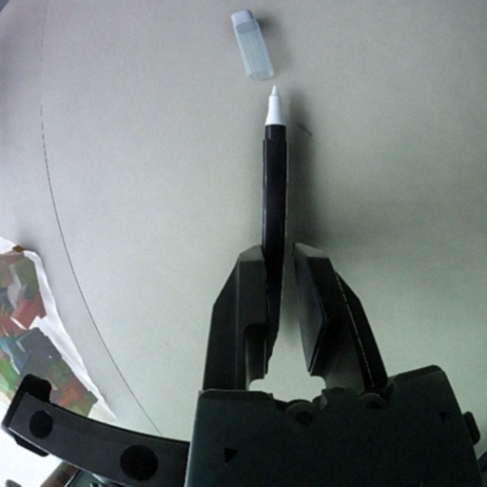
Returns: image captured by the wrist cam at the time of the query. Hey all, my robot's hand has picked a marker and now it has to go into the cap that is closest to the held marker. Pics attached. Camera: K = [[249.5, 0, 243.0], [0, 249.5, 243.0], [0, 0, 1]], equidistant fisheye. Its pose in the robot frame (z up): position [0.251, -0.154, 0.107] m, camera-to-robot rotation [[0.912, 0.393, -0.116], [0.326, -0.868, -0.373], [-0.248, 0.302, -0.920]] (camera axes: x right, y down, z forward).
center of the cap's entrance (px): [261, 75]
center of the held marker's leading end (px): [275, 85]
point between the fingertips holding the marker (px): [272, 249]
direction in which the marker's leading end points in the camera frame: [0.00, -0.96, -0.29]
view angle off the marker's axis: 70.3 degrees
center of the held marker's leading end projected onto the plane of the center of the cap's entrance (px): [271, 71]
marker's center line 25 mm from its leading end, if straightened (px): [290, 143]
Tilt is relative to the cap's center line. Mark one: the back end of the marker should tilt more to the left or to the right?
right
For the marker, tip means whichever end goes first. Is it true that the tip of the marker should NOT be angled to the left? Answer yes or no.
no
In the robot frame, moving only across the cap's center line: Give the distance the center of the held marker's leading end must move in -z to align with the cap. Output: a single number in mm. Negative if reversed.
2.1
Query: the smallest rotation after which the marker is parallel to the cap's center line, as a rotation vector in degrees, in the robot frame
[2, 1, 14]
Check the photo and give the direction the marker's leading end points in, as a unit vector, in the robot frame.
[-0.34, 0.94, -0.02]
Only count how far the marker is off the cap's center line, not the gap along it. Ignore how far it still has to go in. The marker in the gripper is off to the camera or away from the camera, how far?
To the camera, 2.3 mm.
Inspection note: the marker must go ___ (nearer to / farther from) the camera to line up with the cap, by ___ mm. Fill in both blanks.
Farther from, 2.3 mm
